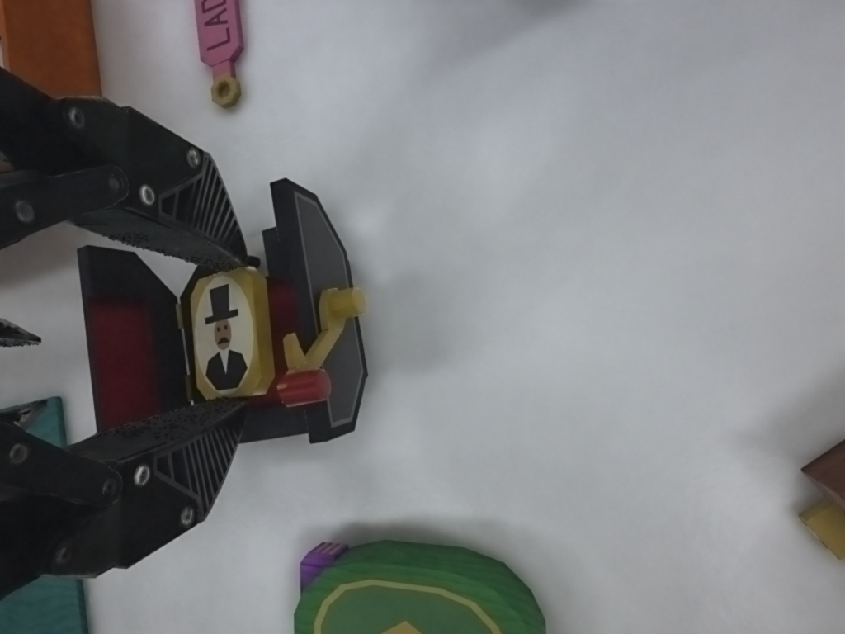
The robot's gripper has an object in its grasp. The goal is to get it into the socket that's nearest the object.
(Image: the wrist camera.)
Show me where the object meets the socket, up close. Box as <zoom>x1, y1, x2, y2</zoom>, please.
<zoom>120, 210, 390, 480</zoom>
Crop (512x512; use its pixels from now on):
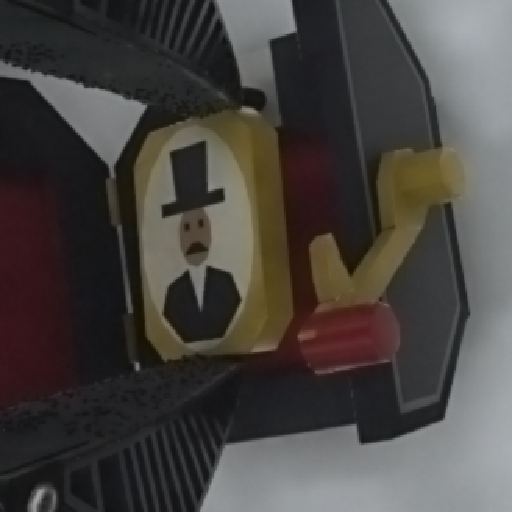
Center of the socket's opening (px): (266, 256)
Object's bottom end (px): (224, 237)
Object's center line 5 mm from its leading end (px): (203, 237)
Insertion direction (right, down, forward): [0.32, 0.04, 0.94]
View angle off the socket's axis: 36°
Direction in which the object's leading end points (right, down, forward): [0.54, 0.03, 0.84]
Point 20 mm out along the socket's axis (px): (203, 256)
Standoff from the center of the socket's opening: 10.6 mm
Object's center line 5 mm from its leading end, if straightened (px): (208, 237)
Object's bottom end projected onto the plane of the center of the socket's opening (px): (257, 237)
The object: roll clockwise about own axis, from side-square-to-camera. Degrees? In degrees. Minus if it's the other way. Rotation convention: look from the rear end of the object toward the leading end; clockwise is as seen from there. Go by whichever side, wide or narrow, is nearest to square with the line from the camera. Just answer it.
-9
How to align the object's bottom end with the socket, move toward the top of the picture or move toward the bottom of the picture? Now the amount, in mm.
3.9 mm down
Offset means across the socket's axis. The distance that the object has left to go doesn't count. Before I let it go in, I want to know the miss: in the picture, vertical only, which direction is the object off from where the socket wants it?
Up
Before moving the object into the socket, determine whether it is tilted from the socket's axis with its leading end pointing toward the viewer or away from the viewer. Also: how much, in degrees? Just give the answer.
14° toward
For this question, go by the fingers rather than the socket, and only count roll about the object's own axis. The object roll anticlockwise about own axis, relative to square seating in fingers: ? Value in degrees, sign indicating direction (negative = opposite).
+9
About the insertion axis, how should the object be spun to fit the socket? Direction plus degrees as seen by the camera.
CCW 2°
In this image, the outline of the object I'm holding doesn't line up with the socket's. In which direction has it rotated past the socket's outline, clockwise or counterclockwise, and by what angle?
Clockwise, 2°.
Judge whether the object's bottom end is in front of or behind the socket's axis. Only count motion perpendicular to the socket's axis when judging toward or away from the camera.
Behind
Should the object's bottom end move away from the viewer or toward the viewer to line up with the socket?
Toward
